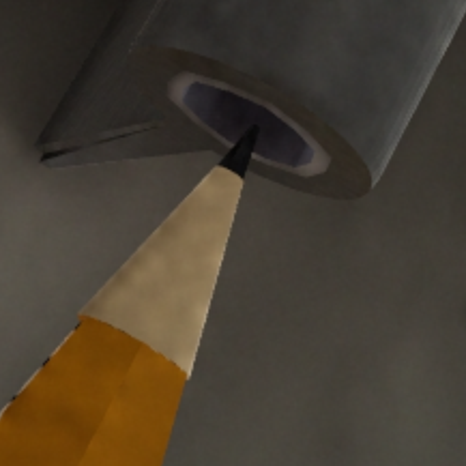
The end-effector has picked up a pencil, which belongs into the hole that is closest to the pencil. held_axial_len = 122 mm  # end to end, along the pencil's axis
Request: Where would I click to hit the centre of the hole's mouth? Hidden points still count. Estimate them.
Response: [246, 125]
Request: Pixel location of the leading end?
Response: [256, 126]
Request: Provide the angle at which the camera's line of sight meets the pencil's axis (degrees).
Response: 72°
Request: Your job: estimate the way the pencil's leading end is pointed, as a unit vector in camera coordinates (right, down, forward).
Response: [0.48, -0.83, 0.29]
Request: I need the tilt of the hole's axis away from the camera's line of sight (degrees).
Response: 72°
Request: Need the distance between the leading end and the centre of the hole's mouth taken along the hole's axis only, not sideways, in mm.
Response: 1 mm
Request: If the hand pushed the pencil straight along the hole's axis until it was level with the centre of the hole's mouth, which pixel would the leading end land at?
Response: [266, 107]
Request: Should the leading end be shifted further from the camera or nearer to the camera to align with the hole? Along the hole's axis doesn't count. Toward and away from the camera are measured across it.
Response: Further
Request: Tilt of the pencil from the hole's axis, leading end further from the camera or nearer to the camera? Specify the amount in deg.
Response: 0°
